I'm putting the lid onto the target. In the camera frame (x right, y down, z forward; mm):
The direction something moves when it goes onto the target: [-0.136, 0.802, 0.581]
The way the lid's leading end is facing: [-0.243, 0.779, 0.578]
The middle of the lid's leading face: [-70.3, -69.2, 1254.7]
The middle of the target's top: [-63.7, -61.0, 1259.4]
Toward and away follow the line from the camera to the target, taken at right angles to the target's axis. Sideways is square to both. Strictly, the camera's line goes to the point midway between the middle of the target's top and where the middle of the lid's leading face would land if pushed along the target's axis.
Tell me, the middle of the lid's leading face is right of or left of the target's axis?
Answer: left

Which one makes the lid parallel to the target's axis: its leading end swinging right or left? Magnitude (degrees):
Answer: right, 6.2°

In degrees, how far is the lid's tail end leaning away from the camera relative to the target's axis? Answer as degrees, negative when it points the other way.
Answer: -0.5

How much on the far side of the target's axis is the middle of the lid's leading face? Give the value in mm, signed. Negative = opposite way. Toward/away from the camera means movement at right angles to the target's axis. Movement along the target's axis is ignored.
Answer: 0.8
